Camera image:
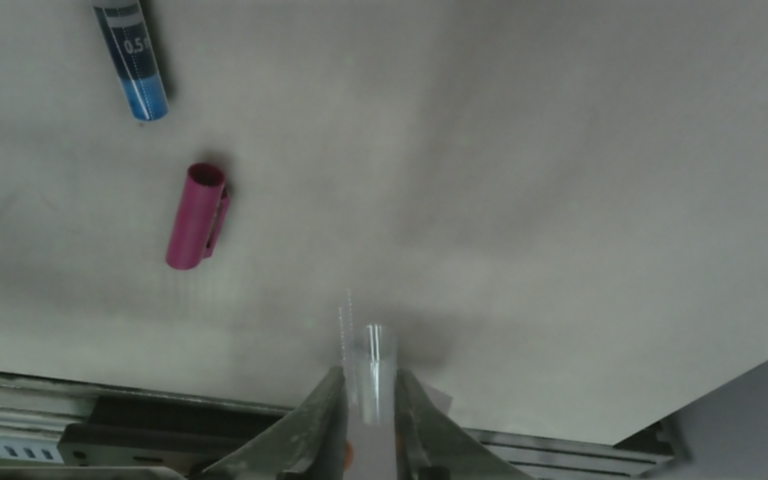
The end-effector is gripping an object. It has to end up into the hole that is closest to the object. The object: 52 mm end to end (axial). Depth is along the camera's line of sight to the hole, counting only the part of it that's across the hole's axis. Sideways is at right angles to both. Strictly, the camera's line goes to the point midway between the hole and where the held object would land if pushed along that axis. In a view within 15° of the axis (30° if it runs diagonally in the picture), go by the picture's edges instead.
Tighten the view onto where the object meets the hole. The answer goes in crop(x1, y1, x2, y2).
crop(250, 240, 490, 480)
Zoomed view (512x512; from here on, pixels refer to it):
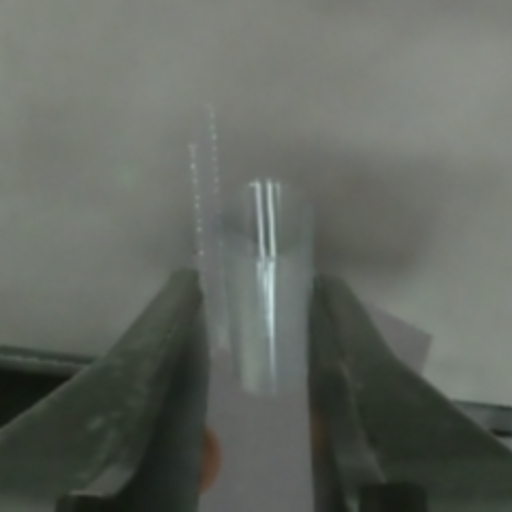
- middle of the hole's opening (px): [173, 451]
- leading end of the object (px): [260, 354]
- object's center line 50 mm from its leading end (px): [250, 141]
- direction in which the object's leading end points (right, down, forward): [0.00, 0.74, 0.68]
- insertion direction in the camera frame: [-0.26, 0.68, 0.68]
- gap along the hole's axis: 53 mm
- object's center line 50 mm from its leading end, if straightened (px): [366, 166]
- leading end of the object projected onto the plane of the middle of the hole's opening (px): [192, 474]
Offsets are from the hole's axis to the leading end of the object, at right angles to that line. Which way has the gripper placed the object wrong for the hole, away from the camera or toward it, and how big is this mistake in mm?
Toward the camera, 2 mm.
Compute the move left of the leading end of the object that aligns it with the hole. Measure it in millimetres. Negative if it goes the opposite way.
5
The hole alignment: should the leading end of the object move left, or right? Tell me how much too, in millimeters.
left, 5 mm
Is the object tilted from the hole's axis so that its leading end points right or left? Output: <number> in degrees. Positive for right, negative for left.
14.9
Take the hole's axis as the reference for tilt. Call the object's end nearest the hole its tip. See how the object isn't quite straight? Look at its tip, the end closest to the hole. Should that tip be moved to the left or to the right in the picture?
Left
